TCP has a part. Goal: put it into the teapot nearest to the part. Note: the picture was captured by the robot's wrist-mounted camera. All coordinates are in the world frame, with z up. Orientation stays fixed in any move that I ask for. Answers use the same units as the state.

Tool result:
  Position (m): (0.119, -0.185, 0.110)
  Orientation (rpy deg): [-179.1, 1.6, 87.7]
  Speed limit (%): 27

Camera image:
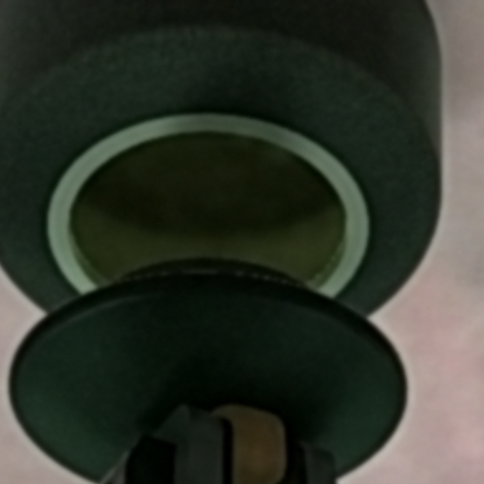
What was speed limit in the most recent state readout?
27%
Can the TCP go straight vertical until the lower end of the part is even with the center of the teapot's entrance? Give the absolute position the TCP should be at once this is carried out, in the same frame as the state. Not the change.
(0.119, -0.185, 0.082)
